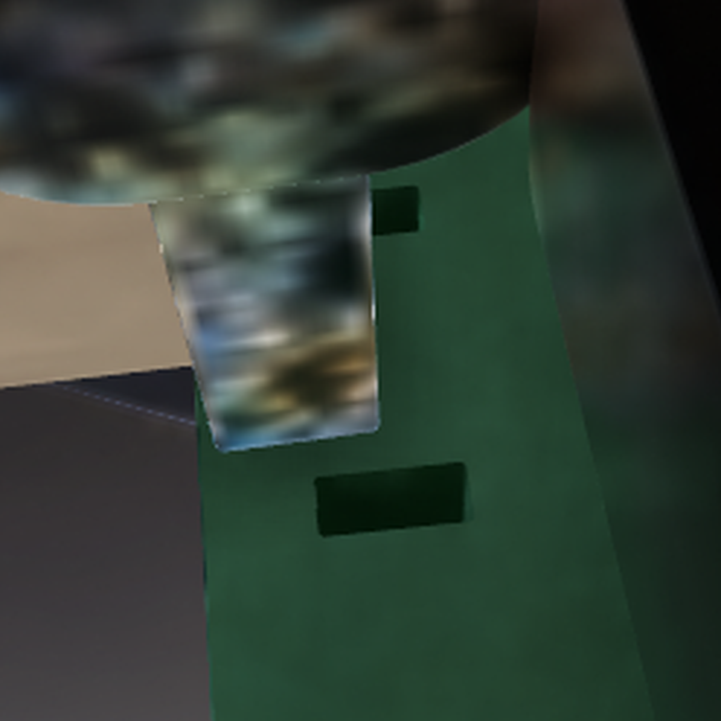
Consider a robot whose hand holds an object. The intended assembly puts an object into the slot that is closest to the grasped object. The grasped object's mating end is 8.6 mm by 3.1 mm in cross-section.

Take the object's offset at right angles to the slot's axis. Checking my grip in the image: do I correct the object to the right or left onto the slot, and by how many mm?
Right, 5.1 mm

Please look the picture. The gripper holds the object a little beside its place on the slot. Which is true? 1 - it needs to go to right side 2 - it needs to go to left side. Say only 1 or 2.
1

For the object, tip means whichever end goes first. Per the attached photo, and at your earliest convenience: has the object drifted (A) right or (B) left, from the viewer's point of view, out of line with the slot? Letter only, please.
B

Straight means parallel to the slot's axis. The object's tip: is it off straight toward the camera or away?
Away, by 11°.

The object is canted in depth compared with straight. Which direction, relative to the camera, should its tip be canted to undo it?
Toward the camera

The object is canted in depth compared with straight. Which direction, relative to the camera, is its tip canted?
Away from the camera

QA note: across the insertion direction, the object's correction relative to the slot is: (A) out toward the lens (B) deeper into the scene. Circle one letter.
B

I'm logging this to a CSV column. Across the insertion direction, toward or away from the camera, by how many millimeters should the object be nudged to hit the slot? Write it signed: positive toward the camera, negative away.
-3.8

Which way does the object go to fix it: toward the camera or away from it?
Away from the camera, 3.8 mm.
